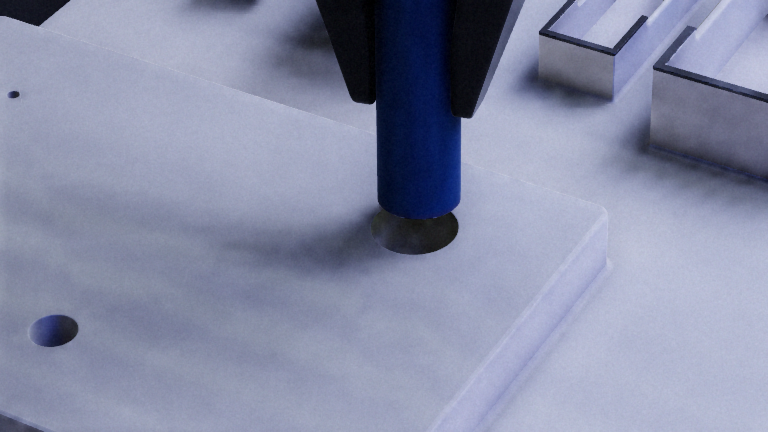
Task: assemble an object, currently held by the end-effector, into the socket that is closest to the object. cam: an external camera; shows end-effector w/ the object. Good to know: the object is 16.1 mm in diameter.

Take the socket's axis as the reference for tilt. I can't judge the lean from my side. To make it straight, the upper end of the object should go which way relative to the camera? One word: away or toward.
toward

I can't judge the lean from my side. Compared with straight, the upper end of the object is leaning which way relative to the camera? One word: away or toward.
away

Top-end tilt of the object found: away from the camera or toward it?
The top end is tilted 6° away from the camera.

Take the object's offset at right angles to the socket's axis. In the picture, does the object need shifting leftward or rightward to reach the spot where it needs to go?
It needs shifting leftward.

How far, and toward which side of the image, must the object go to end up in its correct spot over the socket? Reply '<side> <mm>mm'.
left 1mm

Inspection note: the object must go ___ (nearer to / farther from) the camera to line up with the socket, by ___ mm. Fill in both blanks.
Nearer to, 3 mm

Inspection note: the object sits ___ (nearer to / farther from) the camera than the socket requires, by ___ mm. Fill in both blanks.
Farther from, 3 mm

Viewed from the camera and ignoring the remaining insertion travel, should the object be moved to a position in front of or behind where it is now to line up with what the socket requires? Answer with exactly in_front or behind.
in_front
